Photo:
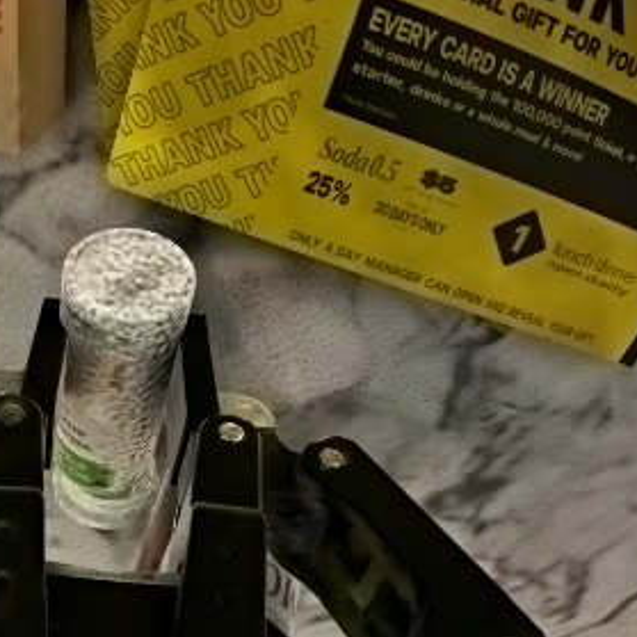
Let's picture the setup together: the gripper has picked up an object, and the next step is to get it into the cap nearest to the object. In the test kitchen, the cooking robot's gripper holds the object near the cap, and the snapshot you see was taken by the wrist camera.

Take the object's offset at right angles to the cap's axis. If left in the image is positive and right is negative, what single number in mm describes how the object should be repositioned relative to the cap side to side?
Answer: -3 mm
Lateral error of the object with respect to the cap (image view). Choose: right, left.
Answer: Left
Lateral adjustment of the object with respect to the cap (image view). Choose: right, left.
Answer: Right
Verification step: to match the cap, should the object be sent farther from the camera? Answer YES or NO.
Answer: YES
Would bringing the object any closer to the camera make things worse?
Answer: Yes
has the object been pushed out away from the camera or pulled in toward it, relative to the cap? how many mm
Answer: pulled in toward the camera, 3 mm
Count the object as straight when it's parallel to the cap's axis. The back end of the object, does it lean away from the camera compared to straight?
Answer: No
